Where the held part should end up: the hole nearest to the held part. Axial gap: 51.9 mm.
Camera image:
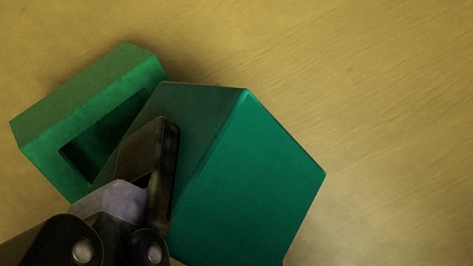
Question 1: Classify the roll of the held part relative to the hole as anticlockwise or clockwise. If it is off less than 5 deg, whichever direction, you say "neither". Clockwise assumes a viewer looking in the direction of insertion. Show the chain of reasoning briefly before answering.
Across its leading end, its midline runs from [135, 223] to [203, 117]
Matched to the hole, that would run from [124, 214] to [212, 128]
So it's rolled about 16° anticlockwise
=> Anticlockwise
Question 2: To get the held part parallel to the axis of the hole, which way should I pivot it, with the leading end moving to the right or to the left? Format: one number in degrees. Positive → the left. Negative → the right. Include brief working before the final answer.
Leading end at [170, 168]
30 mm back along its center line: [216, 188]
If it were straight, that would be at [209, 203]
The difference has a component of 8.1 px to the right
At about 2.63 px/mm, that's 8.1 / 2.63 = 3.1 mm
Its tail end leans asin(3.1 / 30) = 6° that way, so its leading end points to the left
=> -6
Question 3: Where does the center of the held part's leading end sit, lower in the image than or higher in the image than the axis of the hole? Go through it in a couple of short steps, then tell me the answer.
Leading end at [170, 168], hole at [129, 155]
Gap along the axis ≈ 51.9 mm
Pushed straight in, it lands at [125, 127]
Its miss has a component of 28.0 px toward the top of the picture
Scale that way ≈ 1.8 px/mm
Offset = 28.0 / 1.8 = 15.6 mm
=> Higher
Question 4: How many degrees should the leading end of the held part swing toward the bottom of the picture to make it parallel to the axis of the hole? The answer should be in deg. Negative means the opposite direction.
-9
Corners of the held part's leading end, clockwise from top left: [160, 79], [238, 149], [179, 248], [83, 193]
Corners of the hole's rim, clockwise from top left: [56, 150], [144, 86], [189, 159], [116, 218]
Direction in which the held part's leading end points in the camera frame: [-0.59, -0.15, 0.79]
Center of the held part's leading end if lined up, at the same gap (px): [174, 201]
